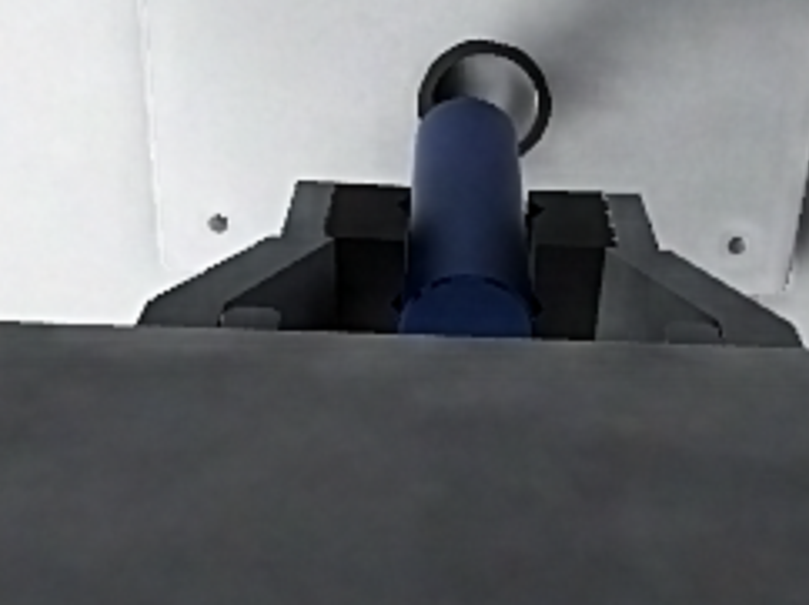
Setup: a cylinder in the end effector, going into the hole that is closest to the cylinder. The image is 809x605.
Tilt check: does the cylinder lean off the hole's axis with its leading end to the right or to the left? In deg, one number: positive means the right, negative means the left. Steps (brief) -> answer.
Leading end at (466, 142)
30 mm back along its center line: (466, 244)
If it were straight, that would be at (466, 220)
The difference has a component of 0.9 px to the left
At about 7.47 px/mm, that's 0.9 / 7.47 = 0.1 mm
Its tail end leans asin(0.1 / 30) = 0° that way
=> 0
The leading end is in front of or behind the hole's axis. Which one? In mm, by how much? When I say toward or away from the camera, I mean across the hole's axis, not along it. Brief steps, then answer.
Leading end at (466, 142), hole at (484, 106)
Gap along the axis ≈ 9.3 mm
Pushed straight in, it lands at (466, 123)
Its miss has a component of 16.5 px away from the viewer
Scale that way ≈ 5.74 px/mm
Offset = 16.5 / 5.74 = 2.9 mm
=> 2.9 mm behind
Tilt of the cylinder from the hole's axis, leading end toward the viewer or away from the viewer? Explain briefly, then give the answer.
Leading end at (466, 142)
30 mm back along its center line: (466, 244)
If it were straight, that would be at (466, 220)
The difference has a component of 24.0 px away from the viewer
At about 6.78 px/mm, that's 24.0 / 6.78 = 3.5 mm
Its tail end leans asin(3.5 / 30) = 7° that way, so its leading end points toward the viewer
=> toward
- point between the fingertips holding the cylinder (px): (467, 229)
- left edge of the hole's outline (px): (430, 108)
